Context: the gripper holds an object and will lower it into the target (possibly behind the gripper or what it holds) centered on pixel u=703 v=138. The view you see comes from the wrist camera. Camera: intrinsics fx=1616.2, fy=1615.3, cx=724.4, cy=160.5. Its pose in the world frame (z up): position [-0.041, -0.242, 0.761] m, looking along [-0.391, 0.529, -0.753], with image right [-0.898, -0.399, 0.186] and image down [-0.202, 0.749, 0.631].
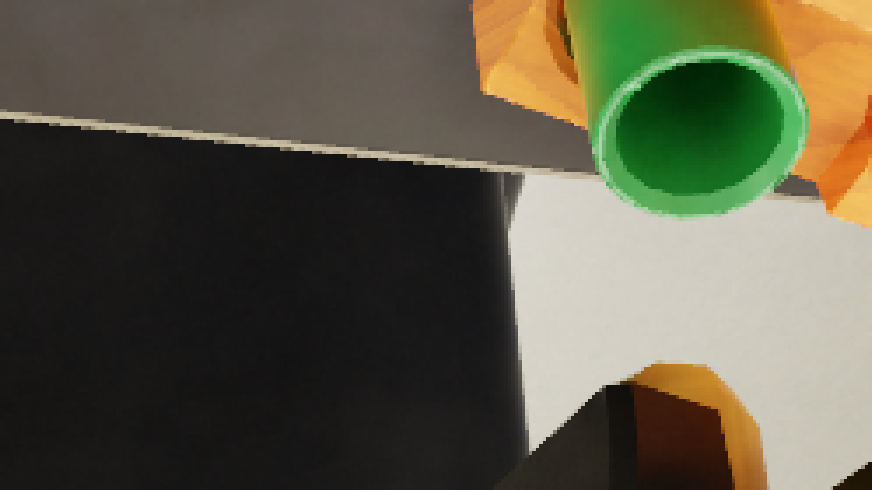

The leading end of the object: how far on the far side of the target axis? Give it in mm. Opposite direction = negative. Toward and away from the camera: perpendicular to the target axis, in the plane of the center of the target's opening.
1.1
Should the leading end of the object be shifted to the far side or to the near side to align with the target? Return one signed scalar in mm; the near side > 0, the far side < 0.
1.1
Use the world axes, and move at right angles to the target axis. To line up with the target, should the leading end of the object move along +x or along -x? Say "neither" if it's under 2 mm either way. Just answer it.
-x
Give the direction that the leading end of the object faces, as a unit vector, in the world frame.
[-0.08, -0.07, -0.99]
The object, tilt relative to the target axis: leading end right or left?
Right
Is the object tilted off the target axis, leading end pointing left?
No
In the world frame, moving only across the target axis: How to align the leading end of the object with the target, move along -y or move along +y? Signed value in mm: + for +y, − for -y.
-4.9
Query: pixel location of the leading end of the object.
[671, 399]
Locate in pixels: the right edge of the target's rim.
[794, 115]
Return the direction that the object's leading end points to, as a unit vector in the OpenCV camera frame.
[-0.09, -0.66, 0.74]
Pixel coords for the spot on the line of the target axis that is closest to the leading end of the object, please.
[767, 363]
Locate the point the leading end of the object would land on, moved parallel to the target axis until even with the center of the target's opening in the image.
[621, 170]
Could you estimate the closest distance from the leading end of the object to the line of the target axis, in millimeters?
7.2
